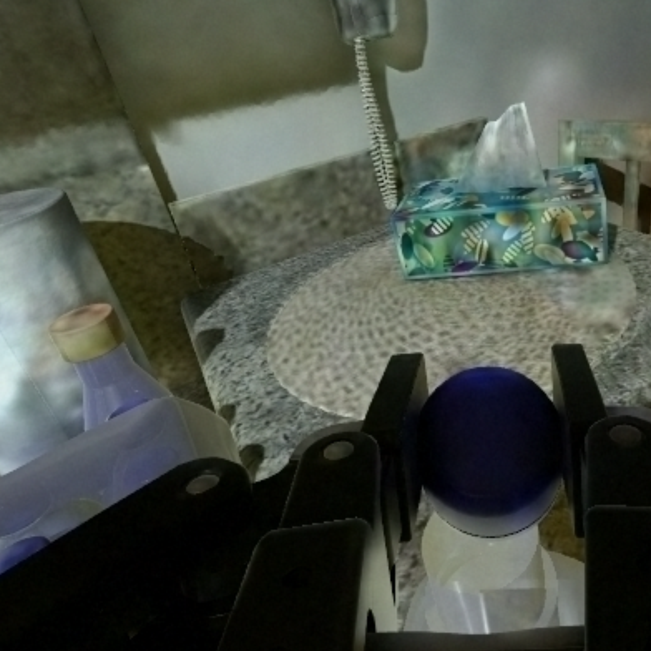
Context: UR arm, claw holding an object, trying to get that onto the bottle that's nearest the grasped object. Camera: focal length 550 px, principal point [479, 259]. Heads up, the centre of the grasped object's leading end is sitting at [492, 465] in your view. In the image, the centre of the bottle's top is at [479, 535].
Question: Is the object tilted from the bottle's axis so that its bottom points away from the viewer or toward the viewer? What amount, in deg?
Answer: 25 degrees away

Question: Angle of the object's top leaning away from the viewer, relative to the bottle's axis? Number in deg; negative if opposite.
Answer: -25

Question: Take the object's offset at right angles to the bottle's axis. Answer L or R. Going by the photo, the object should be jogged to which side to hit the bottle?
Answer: L

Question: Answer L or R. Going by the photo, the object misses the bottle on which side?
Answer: R

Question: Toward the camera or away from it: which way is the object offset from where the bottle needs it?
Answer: Away

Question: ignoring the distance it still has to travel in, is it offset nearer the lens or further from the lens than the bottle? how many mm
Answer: further from the lens, 6 mm

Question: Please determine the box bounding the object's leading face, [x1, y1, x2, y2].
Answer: [423, 400, 562, 542]

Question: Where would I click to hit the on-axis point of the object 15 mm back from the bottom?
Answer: [487, 439]

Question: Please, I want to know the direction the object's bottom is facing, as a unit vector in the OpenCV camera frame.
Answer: [0.08, 0.64, 0.77]

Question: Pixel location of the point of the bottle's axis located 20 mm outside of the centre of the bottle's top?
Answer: [465, 469]

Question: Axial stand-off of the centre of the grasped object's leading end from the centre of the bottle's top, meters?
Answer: 0.013 m

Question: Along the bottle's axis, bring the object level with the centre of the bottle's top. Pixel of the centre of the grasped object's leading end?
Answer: [499, 506]

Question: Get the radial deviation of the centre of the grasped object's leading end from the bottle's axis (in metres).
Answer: 0.008
